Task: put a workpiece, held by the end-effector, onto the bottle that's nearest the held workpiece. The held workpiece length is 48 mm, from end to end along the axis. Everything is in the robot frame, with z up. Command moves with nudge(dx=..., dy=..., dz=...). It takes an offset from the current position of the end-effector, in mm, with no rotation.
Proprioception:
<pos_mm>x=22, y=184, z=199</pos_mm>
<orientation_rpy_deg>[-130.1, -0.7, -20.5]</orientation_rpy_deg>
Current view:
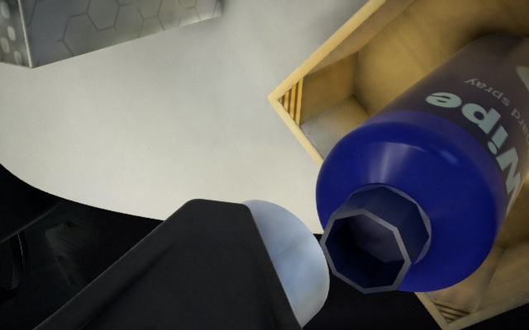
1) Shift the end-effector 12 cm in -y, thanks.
nudge(dx=0, dy=-120, dz=0)
